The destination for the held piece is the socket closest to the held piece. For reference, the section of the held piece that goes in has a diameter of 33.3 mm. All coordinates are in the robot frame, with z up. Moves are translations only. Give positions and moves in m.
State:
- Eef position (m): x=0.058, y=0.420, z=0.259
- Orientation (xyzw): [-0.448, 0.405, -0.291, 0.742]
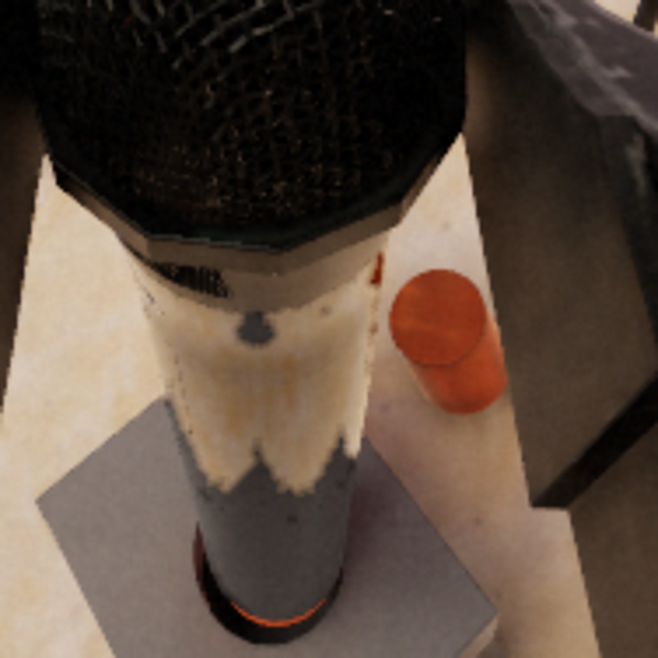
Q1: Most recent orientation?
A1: [-0.448, 0.405, -0.291, 0.742]

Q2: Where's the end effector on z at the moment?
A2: 0.259
